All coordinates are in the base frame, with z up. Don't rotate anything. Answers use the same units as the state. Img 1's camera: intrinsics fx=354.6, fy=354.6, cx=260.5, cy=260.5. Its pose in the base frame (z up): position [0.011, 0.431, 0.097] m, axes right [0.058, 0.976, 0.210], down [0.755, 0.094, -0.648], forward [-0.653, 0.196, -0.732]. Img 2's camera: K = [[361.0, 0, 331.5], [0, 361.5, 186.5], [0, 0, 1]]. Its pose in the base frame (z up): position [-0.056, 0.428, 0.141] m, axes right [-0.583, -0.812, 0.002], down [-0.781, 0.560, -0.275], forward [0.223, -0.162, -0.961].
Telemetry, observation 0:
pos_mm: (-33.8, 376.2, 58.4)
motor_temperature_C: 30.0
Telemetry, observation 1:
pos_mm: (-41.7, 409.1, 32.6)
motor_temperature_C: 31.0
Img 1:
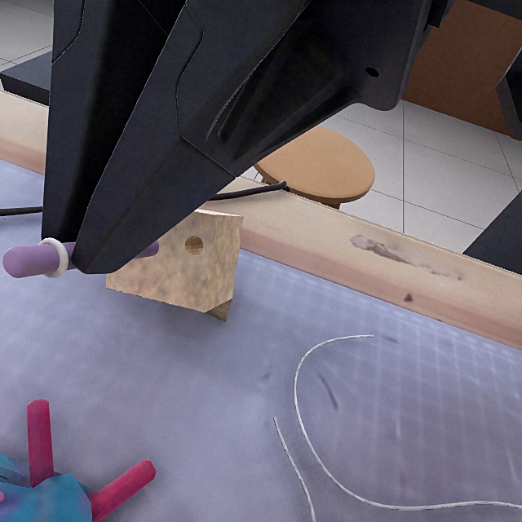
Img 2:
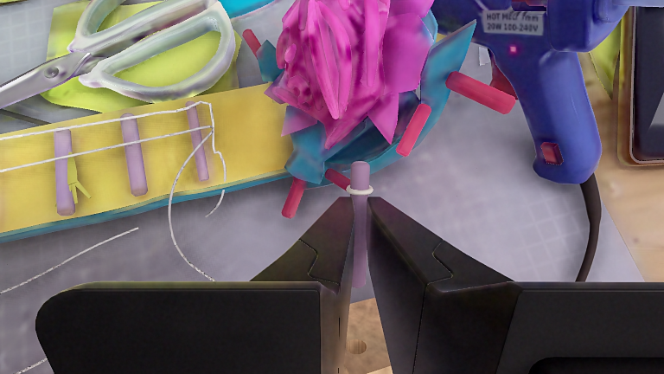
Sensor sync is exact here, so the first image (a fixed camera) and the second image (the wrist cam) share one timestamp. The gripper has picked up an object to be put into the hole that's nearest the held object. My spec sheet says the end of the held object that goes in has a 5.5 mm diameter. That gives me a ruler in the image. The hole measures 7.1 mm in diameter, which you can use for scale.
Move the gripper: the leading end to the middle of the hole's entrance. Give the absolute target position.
(-58.6, 420.7, 16.2)

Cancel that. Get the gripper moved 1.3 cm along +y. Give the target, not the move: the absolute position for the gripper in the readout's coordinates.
(-41.7, 422.1, 32.6)

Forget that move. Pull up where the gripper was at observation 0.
(-33.8, 376.2, 58.4)

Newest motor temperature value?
31.0 C

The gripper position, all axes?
(-41.7, 409.1, 32.6)
